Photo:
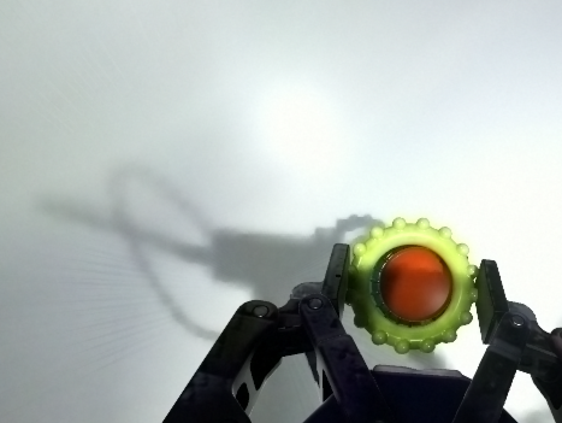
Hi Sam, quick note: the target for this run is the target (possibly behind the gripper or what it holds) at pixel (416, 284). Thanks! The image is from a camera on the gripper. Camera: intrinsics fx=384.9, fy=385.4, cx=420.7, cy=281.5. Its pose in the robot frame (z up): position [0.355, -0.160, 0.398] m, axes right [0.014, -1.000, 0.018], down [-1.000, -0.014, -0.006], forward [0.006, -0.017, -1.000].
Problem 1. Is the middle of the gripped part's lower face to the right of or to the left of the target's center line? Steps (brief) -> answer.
Leading end at (410, 287), target at (416, 284)
Gap along the axis ≈ 7.7 mm
Pushed straight on, it lands at (410, 287)
Its miss has a component of 5.9 px to the left
Scale that way ≈ 1.88 px/mm
Offset = 5.9 / 1.88 = 3.1 mm
=> Left

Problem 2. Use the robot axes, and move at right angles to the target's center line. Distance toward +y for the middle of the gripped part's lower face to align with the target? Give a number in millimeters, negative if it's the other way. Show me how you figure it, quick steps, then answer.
Move to the right ≈ 3.1 mm, along [0.01, -1.00, 0.00]
Move toward the bottom of the picture ≈ -1.6 mm, along [-1.00, -0.01, 0.00]
y: 3.1 × -1.0 + -1.6 × -0.01 = -3.1 mm
=> -3.1

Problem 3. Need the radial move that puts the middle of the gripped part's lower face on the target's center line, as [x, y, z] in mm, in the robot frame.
[1.7, -3.1, 0.0]

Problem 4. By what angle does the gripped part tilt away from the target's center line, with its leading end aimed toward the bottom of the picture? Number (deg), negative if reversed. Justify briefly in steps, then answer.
Leading end at (410, 287)
10 mm back along its center line: (412, 284)
If it were straight, that would be at (410, 287)
The difference has a component of 2.9 px toward the top of the picture
At about 2.06 px/mm, that's 2.9 / 2.06 = 1.4 mm
Its back end leans asin(1.4 / 10) = 8° that way, so its leading end points toward the bottom of the picture
=> 8

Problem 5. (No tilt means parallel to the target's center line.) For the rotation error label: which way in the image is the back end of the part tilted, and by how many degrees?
Right, 7°

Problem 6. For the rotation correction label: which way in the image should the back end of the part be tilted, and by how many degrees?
Left, 7°

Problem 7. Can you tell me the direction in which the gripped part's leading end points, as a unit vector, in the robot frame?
[-0.14, 0.11, -0.98]

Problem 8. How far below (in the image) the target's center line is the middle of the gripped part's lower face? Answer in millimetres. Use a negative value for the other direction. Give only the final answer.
1.6

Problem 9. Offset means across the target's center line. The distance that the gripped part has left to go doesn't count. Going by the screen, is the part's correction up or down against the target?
The correction is up on the screen.
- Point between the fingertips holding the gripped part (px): (414, 258)
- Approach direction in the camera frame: [-0.02, 0.01, 1.00]
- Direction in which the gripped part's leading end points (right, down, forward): [-0.13, 0.15, 0.98]
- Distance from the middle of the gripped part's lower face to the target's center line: 3.5 mm
